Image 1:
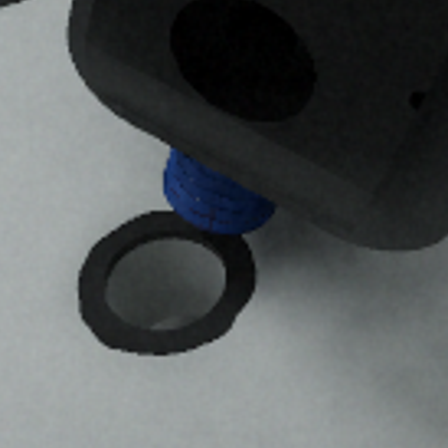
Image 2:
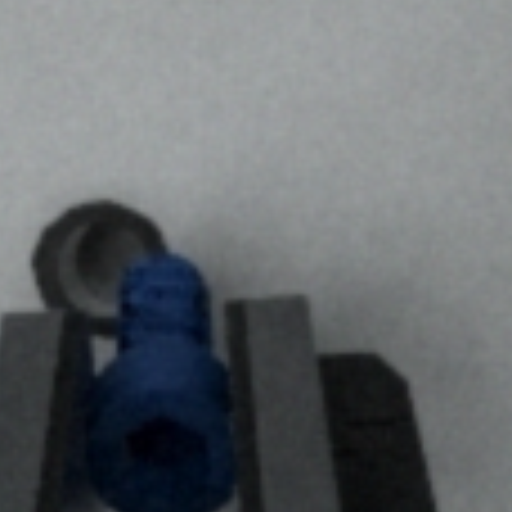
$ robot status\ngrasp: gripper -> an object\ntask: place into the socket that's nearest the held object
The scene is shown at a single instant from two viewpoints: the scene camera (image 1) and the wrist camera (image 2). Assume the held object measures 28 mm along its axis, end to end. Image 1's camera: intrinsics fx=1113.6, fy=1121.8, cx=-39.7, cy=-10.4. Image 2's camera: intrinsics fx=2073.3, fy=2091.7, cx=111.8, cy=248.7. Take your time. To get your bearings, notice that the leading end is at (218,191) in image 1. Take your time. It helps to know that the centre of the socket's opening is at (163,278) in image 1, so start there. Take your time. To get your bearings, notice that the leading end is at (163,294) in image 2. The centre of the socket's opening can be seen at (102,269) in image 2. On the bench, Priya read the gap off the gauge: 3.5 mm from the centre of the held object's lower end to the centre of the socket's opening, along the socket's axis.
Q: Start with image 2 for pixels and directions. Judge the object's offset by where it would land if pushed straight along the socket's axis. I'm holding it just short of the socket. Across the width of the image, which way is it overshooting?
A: To the right.
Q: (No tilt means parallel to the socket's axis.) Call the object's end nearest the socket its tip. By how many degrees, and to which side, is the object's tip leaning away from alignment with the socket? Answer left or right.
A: 7 degrees, left
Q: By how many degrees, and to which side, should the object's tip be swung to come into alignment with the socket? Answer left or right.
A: 7 degrees, right
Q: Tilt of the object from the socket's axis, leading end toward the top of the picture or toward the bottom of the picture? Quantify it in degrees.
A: Up, 20°
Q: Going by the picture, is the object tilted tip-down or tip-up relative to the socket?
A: tip-up
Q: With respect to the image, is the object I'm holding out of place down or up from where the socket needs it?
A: down
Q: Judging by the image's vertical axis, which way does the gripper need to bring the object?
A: Up
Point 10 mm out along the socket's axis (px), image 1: (136,181)
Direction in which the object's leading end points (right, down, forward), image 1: [-0.08, 0.75, 0.66]
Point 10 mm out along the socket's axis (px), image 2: (82,280)
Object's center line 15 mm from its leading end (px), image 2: (162,375)
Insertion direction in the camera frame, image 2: [0.17, -0.08, 0.98]
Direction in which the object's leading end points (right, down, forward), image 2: [0.03, -0.43, 0.90]
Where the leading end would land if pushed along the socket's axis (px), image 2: (169,290)
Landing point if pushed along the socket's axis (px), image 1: (225,224)
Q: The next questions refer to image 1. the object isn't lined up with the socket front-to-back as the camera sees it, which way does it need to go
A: forward, toward the camera
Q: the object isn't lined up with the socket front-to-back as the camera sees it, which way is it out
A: back, away from the camera
